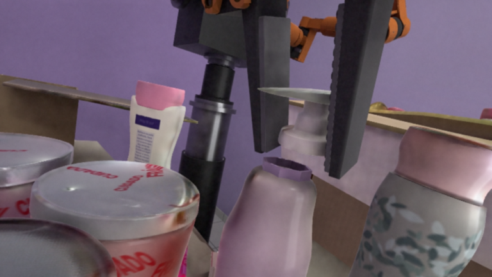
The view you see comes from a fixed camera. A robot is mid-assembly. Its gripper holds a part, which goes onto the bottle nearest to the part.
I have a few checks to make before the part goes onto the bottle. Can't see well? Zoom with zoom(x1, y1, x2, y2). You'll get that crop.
zoom(230, 20, 400, 190)
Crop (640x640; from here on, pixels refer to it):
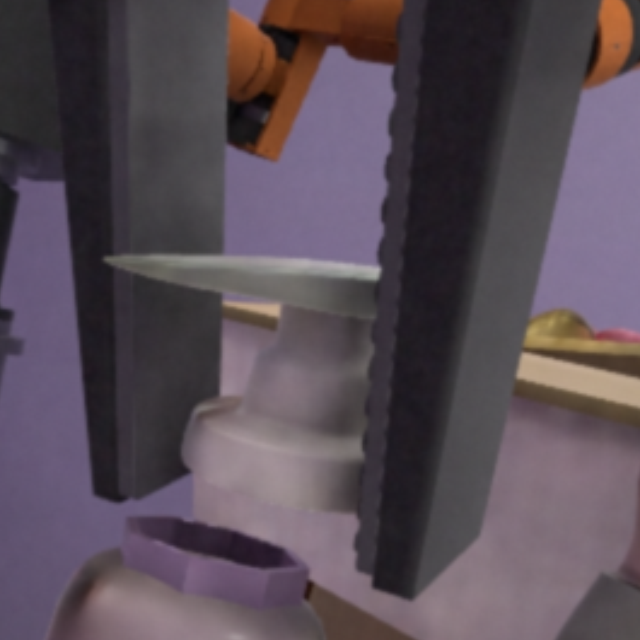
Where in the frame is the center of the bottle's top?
(215, 540)
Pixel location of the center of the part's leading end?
(294, 475)
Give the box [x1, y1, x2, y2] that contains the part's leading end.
[180, 441, 414, 519]
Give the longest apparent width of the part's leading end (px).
238 px
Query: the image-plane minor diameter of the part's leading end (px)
68 px
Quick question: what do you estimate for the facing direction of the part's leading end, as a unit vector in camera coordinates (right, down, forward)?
[-0.09, 0.95, 0.29]
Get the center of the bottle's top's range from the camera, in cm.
12.7 cm
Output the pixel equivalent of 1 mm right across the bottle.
7.3
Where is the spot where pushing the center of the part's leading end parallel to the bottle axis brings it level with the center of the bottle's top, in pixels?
(273, 556)
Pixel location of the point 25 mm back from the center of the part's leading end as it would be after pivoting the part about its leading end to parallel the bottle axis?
(341, 292)
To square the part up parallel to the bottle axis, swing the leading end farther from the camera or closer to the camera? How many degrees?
Closer, 10°
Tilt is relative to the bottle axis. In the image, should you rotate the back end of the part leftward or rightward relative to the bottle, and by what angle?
Rightward, 4°
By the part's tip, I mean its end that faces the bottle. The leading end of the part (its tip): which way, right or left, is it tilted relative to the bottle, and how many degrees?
Right, 4°
